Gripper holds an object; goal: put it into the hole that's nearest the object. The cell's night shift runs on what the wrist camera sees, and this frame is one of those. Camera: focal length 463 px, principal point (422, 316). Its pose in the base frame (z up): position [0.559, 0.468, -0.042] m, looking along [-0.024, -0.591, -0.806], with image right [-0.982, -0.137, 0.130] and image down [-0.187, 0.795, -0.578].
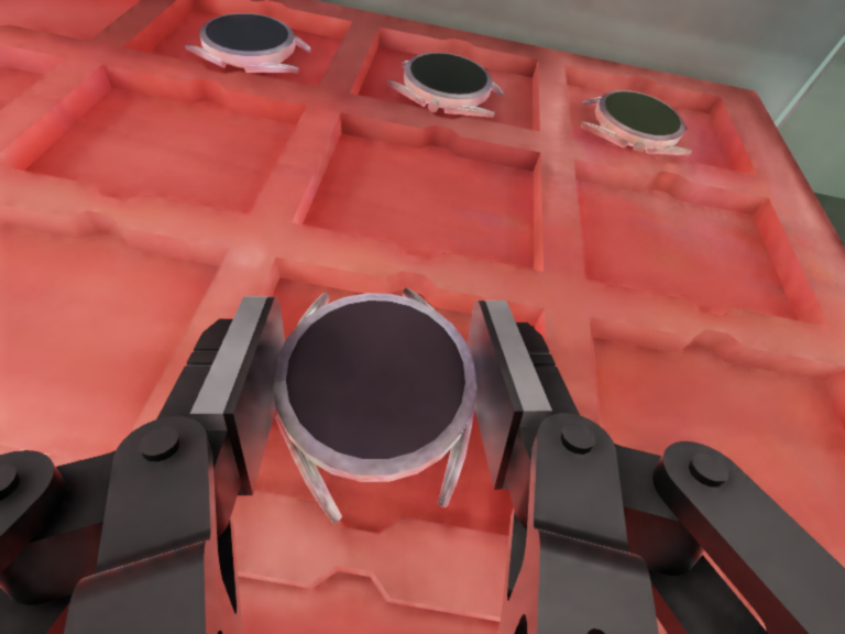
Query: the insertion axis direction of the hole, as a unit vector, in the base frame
[0.00, 0.00, -1.00]
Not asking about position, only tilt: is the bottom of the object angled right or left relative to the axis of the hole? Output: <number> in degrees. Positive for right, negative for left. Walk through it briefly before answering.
Bottom at (376, 391)
10 mm back along its center line: (377, 372)
If it were straight, that would be at (378, 371)
The difference has a component of 1.2 px left
At about 4.41 px/mm, that's 1.2 / 4.41 = 0.3 mm
Its back end leans asin(0.3 / 10) = 2° that way, so its bottom points right
Final answer: 2
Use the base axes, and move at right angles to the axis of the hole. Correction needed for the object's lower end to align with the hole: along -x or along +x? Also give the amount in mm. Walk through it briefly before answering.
Move right ≈ 3.6 mm, along [-1.00, -0.06, 0.00]
Move to the far side ≈ 12.2 mm, along [0.06, -1.00, 0.00]
x: 3.6 × -1.0 + 12.2 × 0.06 = -2.9 mm
Final answer: -x, 2.9 mm
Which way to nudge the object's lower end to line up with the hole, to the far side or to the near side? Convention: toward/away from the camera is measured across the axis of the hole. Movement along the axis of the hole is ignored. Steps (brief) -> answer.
Bottom at (376, 391), hole at (392, 378)
Gap along the axis ≈ 14.8 mm
Pushed straight in, it lands at (373, 416)
Its miss has a component of 40.2 px to the near side
Scale that way ≈ 3.28 px/mm
Offset = 40.2 / 3.28 = 12.3 mm
Final answer: Far side
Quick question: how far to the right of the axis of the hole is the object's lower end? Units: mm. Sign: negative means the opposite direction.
-3.6
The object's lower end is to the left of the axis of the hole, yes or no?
Yes
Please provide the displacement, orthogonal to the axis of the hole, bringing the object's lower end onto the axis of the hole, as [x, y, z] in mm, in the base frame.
[-2.8, -12.4, 0.0]
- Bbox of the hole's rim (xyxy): [167, 247, 552, 563]
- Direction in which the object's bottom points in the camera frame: [-0.10, 0.57, 0.82]
